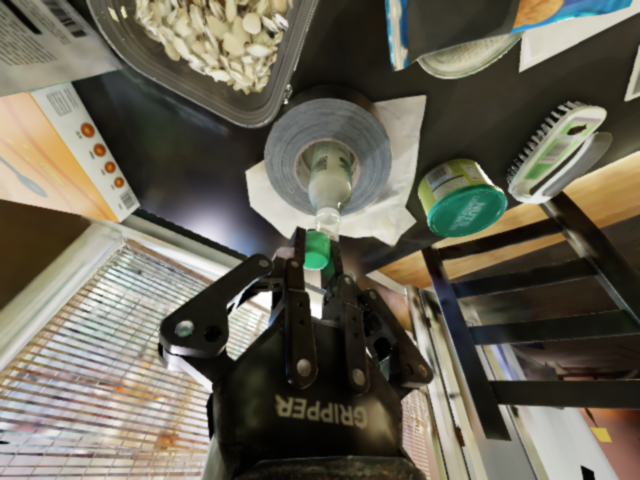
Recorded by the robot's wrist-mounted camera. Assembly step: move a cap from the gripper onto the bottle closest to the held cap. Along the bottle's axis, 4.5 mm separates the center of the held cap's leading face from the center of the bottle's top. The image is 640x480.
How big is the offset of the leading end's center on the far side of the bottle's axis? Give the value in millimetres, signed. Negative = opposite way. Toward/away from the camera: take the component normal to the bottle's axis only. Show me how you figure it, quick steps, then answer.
Leading end at [314, 240], bottle at [326, 240]
Gap along the axis ≈ 4.5 mm
Pushed straight on, it lands at [315, 236]
Its miss has a component of 3.1 px to the near side
Scale that way ≈ 0.76 px/mm
Offset = 3.1 / 0.76 = 4.1 mm
=> -4.1
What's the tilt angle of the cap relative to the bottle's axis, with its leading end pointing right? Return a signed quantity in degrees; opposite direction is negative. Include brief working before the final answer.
Leading end at [314, 240]
20 mm back along its center line: [312, 260]
If it were straight, that would be at [312, 260]
The difference has a component of 0.0 px left
At about 1.31 px/mm, that's 0.0 / 1.31 = 0.0 mm
Its tail end leans asin(0.0 / 20) = 0° that way
=> 0
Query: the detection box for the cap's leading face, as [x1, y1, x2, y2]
[299, 230, 330, 250]
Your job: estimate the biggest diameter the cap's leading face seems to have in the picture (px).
31 px
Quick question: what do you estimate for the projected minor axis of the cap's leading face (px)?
19 px
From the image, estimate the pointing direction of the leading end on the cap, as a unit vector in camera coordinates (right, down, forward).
[0.07, -0.77, 0.64]
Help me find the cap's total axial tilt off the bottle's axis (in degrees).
0 degrees
